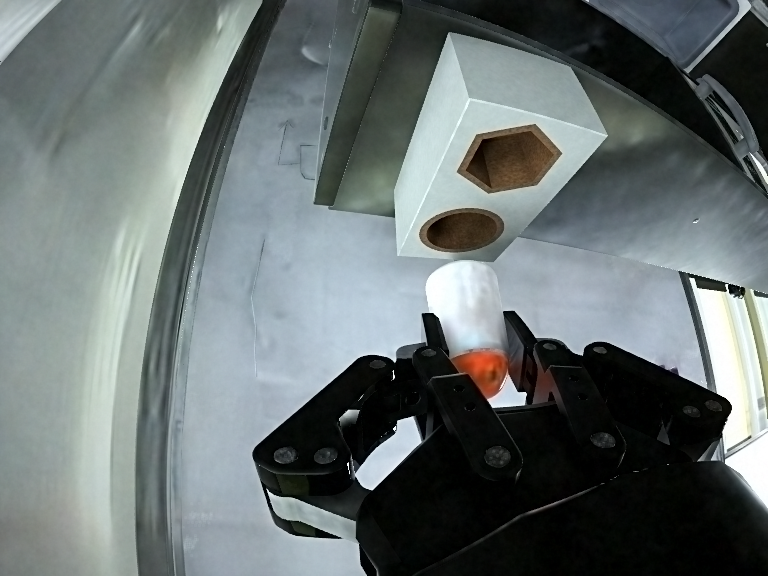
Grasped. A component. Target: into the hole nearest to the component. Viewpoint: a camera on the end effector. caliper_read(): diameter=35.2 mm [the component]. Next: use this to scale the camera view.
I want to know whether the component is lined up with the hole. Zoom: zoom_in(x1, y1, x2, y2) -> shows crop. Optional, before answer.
zoom_in(310, 140, 620, 450)
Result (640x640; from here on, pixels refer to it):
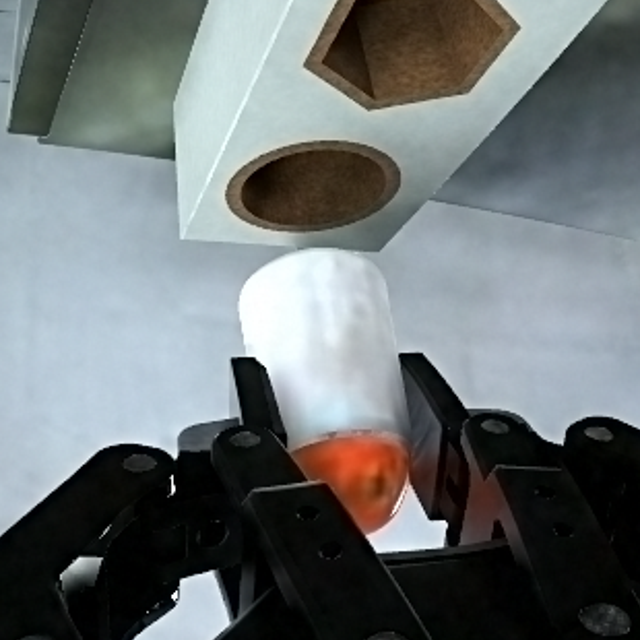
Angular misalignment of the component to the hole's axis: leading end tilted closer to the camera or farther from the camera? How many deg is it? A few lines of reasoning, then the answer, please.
If it were straight, the component would be seen about 67° from end-on
It's seen about 53° from end-on
Its tail end leans 67 - 53 = 14° closer to the camera, so its leading end points farther from the camera
Final answer: Farther, 14°
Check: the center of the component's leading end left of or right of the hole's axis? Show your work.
Leading end at (311, 292), hole at (313, 190)
Gap along the axis ≈ 25.1 mm
Pushed straight in, it lands at (300, 200)
Its miss has a component of 14.8 px left
Scale that way ≈ 4.01 px/mm
Offset = 14.8 / 4.01 = 3.7 mm
Final answer: Left
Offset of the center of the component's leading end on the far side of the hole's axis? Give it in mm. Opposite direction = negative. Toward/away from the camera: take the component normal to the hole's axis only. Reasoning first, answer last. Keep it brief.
Leading end at (311, 292), hole at (313, 190)
Gap along the axis ≈ 25.1 mm
Pushed straight in, it lands at (300, 200)
Its miss has a component of 7.9 px farther from the camera
Scale that way ≈ 2.0 px/mm
Offset = 7.9 / 2.0 = 4.0 mm
Final answer: 4.0
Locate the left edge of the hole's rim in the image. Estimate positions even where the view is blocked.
(241, 200)
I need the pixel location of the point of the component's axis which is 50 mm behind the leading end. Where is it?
(342, 486)
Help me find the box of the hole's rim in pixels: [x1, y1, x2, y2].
[240, 149, 385, 225]
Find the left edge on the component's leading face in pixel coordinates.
(239, 303)
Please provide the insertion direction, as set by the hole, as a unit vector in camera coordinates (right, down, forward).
[-0.03, -0.92, 0.38]
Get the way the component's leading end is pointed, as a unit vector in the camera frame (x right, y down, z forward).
[-0.01, -0.79, 0.61]
